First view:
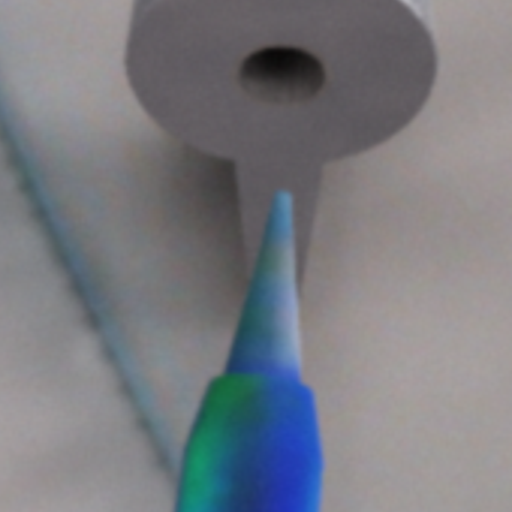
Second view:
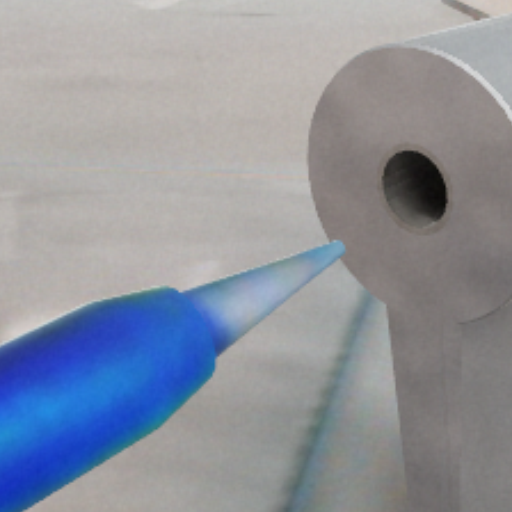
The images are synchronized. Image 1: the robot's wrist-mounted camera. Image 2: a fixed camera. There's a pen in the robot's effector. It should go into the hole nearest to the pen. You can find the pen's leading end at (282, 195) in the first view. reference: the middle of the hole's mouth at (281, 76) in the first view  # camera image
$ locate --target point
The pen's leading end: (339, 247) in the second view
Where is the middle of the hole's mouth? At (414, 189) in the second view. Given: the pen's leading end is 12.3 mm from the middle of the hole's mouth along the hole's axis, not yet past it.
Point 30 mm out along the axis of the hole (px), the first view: (277, 364)
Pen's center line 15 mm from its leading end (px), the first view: (265, 350)
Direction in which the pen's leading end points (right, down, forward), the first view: [0.11, -0.82, 0.56]
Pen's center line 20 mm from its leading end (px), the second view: (166, 342)
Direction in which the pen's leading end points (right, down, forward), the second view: [0.62, -0.35, 0.71]
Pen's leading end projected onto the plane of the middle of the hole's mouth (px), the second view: (416, 210)
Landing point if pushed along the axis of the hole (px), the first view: (283, 91)
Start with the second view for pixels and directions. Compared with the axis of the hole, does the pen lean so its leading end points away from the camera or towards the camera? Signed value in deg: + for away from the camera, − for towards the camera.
-6.5
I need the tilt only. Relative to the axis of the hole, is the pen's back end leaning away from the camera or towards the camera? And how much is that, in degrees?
6.5° away
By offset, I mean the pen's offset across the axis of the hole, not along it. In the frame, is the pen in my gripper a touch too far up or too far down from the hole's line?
down
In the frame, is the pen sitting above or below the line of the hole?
Below
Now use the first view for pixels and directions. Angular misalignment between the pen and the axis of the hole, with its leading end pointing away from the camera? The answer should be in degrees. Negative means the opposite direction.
-5.3
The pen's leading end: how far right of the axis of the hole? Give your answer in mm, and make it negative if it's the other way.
+0.2
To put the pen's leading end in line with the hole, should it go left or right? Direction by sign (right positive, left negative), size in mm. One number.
-0.2
